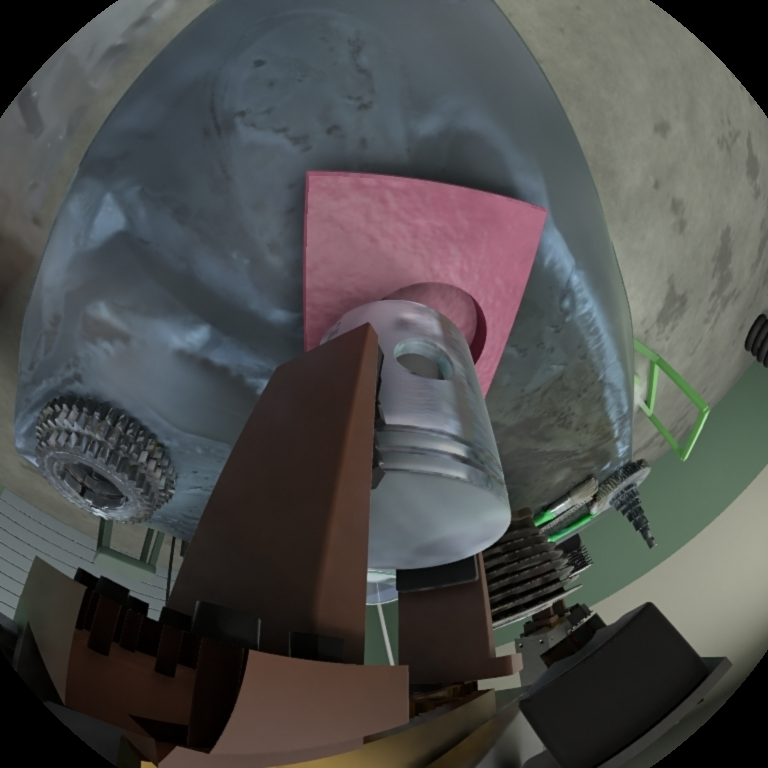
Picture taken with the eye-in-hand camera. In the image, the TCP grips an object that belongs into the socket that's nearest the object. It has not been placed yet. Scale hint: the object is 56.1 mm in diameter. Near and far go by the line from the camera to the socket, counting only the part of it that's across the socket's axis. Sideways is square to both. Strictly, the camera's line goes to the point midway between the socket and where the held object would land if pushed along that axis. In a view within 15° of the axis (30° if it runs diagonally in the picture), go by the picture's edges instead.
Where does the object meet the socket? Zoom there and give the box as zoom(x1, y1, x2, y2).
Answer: zoom(260, 210, 640, 590)
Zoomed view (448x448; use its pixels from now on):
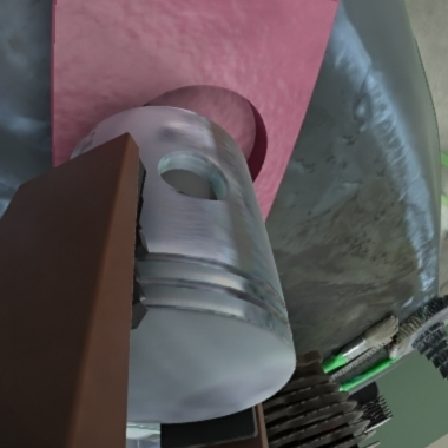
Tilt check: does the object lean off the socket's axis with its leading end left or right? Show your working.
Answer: Leading end at (157, 189)
50 mm back along its center line: (154, 334)
If it were straight, that would be at (206, 330)
The difference has a component of 48.4 px left
At about 4.61 px/mm, that's 48.4 / 4.61 = 10.5 mm
Its back end leans asin(10.5 / 50) = 12° that way, so its leading end points right
So: right
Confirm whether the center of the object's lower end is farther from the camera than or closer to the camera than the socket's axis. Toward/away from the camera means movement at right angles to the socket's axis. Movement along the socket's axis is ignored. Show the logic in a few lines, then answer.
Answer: Leading end at (157, 189), socket at (192, 161)
Gap along the axis ≈ 13.9 mm
Pushed straight in, it lands at (148, 164)
Its miss has a component of 15.3 px closer to the camera
Scale that way ≈ 2.36 px/mm
Offset = 15.3 / 2.36 = 6.5 mm
So: closer
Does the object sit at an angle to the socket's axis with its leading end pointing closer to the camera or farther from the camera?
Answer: farther
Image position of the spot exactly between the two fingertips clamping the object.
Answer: (153, 272)
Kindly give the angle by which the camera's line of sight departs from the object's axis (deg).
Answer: 38
